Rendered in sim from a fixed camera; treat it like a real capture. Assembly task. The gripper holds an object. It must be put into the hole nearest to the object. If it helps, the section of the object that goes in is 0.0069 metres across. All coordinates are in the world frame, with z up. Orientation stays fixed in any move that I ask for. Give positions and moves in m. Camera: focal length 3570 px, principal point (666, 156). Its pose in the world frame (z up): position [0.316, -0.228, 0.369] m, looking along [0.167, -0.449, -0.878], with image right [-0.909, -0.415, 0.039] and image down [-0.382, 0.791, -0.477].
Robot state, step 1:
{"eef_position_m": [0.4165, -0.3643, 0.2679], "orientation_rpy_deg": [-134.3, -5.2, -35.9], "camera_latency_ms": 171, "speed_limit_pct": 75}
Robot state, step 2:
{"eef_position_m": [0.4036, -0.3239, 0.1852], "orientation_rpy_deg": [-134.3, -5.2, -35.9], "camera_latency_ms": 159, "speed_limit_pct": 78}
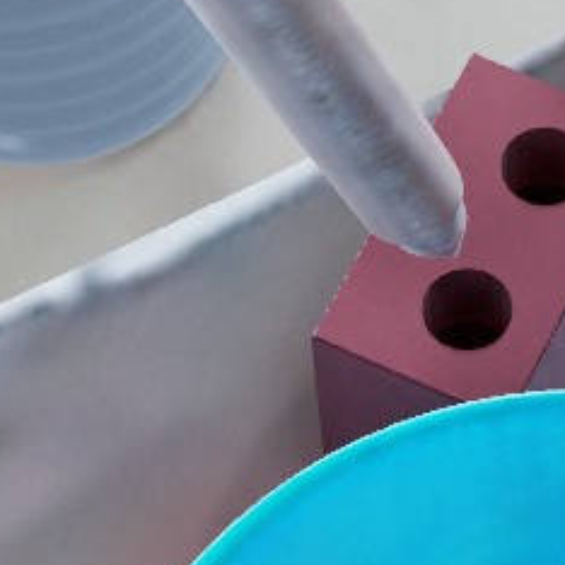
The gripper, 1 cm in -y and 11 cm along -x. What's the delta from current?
[-0.1100, -0.0100, 0.0000]
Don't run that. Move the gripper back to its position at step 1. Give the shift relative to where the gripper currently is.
[0.0129, -0.0404, 0.0827]
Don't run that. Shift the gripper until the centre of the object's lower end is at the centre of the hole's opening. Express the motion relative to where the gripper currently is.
[-0.0017, 0.0008, -0.0089]
